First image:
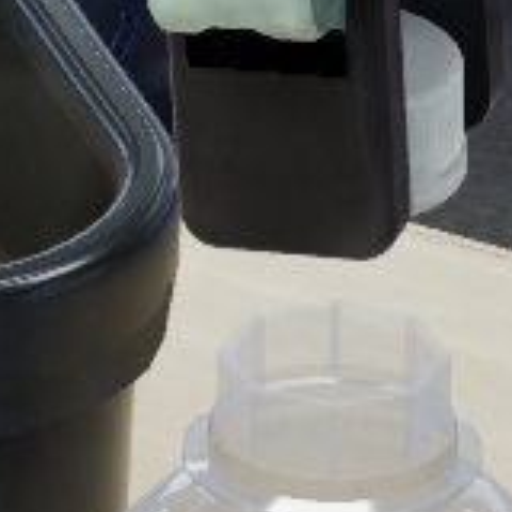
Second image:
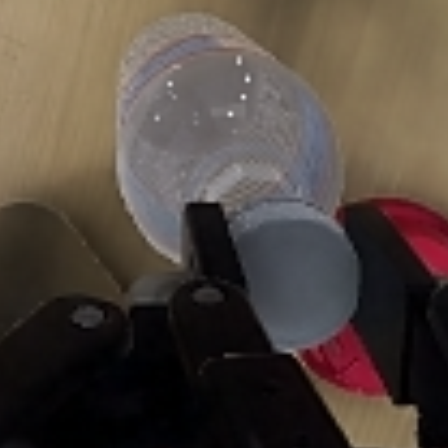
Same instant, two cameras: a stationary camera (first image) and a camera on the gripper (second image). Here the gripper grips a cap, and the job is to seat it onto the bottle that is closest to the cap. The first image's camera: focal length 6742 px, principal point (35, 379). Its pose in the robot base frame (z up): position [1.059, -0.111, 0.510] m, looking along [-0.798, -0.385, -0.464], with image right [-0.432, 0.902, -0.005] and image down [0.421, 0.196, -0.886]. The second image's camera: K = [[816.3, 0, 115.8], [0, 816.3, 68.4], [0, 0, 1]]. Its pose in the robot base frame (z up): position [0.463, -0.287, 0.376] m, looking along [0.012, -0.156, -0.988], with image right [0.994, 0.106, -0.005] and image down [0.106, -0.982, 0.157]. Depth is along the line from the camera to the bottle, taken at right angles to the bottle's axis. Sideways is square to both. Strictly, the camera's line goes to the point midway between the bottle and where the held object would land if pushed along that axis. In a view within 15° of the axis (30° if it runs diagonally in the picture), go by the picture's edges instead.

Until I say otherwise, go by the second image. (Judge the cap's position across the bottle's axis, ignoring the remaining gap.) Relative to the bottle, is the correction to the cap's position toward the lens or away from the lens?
Toward the lens
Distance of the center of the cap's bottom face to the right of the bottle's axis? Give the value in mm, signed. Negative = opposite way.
0.6
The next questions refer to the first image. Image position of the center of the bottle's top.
(333, 352)
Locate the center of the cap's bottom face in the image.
(320, 164)
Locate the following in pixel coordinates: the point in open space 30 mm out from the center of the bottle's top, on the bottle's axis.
(338, 82)
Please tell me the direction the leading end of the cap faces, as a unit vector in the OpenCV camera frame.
[-0.01, 0.88, 0.47]
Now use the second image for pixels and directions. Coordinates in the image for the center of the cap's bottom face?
(278, 261)
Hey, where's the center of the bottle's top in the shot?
(255, 219)
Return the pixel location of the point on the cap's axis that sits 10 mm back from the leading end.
(288, 281)
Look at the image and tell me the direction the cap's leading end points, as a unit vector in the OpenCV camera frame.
[0.01, -0.15, 0.99]
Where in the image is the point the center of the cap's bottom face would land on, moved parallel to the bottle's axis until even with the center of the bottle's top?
(260, 225)
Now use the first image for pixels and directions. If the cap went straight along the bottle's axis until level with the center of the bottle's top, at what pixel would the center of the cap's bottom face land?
(317, 356)
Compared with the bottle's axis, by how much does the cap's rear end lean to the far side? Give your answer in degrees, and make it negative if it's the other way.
0
